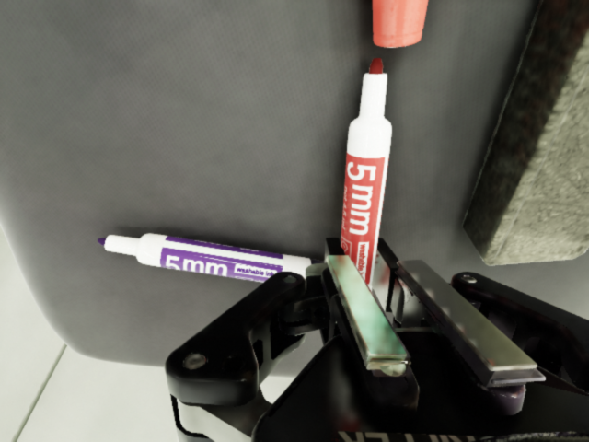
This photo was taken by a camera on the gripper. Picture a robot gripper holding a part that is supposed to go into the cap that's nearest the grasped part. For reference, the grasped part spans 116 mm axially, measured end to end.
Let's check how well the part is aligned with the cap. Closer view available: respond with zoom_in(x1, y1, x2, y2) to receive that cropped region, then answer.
zoom_in(290, 0, 440, 150)
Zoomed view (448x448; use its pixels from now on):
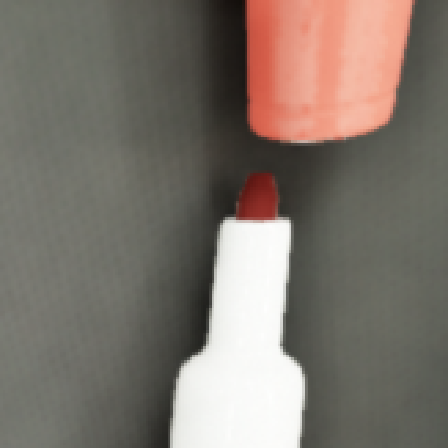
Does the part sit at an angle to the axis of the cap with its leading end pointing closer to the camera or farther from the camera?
Farther
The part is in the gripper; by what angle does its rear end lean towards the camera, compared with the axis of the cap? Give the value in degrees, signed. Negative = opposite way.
14
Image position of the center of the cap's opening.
(319, 122)
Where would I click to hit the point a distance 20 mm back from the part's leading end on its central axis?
(244, 342)
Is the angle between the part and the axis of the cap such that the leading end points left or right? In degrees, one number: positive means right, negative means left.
3
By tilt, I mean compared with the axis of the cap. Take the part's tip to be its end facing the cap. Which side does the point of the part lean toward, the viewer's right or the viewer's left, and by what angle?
The viewer's right, 3°
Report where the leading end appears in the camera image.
(260, 174)
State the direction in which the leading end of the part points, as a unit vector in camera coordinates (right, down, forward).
[-0.01, -0.88, -0.48]
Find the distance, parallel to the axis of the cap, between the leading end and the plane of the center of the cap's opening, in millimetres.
6 mm
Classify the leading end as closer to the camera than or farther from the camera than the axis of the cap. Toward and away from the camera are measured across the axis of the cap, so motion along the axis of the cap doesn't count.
Farther
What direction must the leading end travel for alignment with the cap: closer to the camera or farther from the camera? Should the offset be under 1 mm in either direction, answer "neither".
Closer
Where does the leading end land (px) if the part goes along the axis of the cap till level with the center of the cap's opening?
(263, 117)
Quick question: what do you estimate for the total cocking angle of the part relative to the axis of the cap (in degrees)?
15
